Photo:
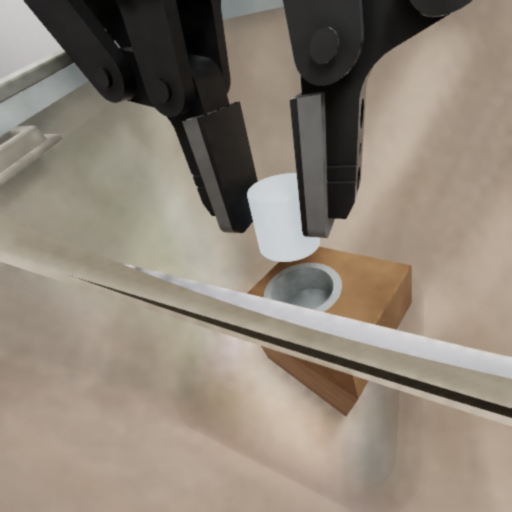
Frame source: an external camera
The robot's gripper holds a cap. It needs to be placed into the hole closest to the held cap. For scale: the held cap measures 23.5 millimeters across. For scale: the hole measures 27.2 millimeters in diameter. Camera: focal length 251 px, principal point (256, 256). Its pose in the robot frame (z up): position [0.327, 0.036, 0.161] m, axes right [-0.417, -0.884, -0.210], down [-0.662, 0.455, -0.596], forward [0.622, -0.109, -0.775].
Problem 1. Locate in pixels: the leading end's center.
(289, 243)
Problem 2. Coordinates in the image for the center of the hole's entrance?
(301, 288)
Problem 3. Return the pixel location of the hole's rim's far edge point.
(294, 269)
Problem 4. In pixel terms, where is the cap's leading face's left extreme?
(259, 249)
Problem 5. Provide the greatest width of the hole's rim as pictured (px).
64
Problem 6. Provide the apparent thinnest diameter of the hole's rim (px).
43
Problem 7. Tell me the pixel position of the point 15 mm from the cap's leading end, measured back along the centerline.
(283, 208)
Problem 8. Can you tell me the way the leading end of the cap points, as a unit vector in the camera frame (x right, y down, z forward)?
[0.20, 0.80, 0.56]
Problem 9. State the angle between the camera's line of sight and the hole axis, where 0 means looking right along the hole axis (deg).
47
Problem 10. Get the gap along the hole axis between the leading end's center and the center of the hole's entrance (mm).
22.3
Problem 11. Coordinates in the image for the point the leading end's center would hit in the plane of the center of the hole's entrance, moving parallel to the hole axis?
(302, 284)
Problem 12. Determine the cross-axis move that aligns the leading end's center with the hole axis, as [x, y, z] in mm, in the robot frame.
[-1.4, 1.6, 0.5]
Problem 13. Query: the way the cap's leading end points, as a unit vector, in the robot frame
[-0.26, 0.12, -0.96]
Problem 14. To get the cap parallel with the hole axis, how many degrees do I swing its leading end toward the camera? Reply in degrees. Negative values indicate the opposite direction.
+1
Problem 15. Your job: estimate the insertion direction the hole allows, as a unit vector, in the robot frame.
[-0.32, 0.00, -0.95]
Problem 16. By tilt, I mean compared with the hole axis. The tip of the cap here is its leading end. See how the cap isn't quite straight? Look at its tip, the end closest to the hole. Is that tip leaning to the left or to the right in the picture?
Left
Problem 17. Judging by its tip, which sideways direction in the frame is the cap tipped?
Left
